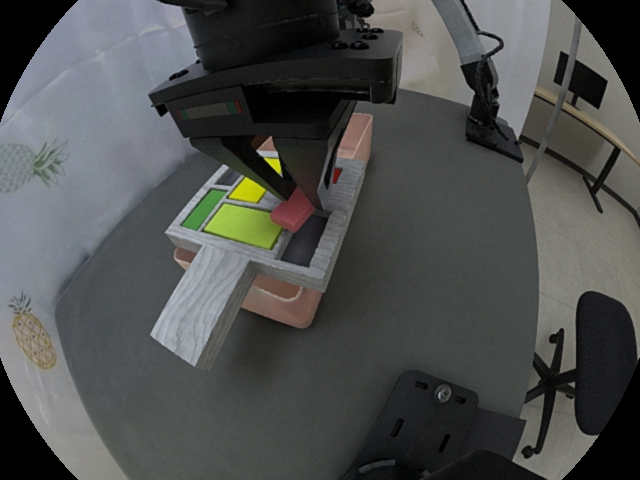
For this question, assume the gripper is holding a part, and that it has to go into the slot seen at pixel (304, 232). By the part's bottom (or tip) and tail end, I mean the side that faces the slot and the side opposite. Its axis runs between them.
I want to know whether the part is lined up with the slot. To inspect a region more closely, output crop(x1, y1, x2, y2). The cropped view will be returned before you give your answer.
crop(210, 130, 390, 310)
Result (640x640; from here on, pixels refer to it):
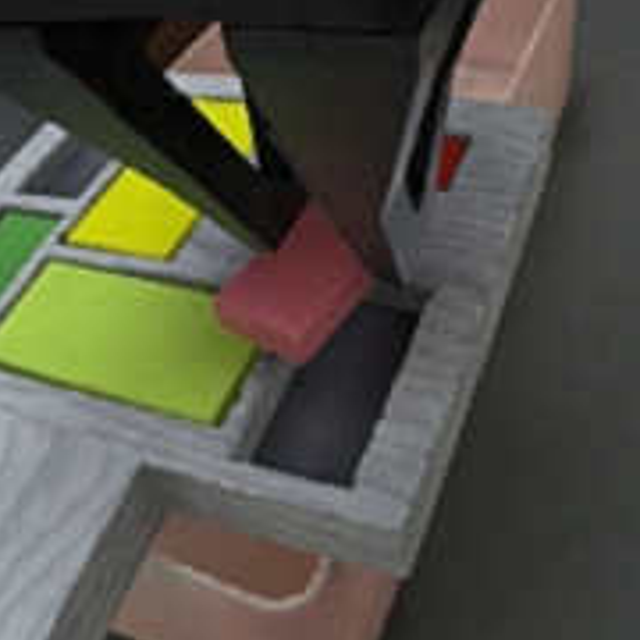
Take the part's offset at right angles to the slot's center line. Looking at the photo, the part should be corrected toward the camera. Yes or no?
Yes
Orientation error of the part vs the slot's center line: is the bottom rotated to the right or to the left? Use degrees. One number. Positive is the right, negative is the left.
+0.7
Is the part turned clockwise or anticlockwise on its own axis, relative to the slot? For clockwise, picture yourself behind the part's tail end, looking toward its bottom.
Clockwise
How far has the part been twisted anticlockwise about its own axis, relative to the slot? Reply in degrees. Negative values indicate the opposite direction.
-13.8
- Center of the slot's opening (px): x=336, y=365
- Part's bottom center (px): x=331, y=269
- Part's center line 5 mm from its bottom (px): x=327, y=249
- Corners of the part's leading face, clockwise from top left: x=354, y=189, x=434, y=215, x=303, y=368, x=218, y=329
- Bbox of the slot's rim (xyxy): [225, 266, 435, 489]
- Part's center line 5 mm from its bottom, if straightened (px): x=327, y=249
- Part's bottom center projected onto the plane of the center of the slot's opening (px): x=334, y=289
